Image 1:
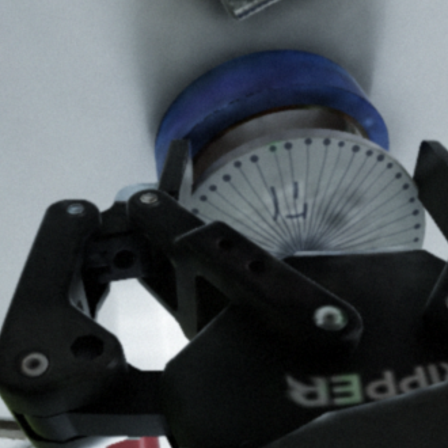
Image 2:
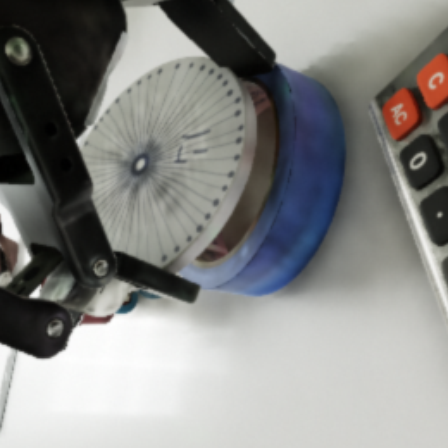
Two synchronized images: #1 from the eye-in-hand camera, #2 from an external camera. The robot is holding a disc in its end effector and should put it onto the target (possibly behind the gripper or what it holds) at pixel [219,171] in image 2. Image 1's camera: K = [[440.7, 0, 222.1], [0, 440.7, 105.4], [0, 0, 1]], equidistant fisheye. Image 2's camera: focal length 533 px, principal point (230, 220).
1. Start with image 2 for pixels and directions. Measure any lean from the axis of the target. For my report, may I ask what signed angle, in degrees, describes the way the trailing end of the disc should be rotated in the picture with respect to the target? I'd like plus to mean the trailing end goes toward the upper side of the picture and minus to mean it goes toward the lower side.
-14°

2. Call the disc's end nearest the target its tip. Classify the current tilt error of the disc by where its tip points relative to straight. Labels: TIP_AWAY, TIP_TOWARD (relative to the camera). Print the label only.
TIP_AWAY

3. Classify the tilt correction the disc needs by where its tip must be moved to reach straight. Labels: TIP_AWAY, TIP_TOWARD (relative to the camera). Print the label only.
TIP_TOWARD

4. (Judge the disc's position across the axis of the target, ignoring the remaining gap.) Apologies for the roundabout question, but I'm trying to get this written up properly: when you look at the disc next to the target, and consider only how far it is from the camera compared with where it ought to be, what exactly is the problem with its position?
It's too far from the camera

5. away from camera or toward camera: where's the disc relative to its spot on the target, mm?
away from camera, 14.2 mm

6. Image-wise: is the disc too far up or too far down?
Too far down
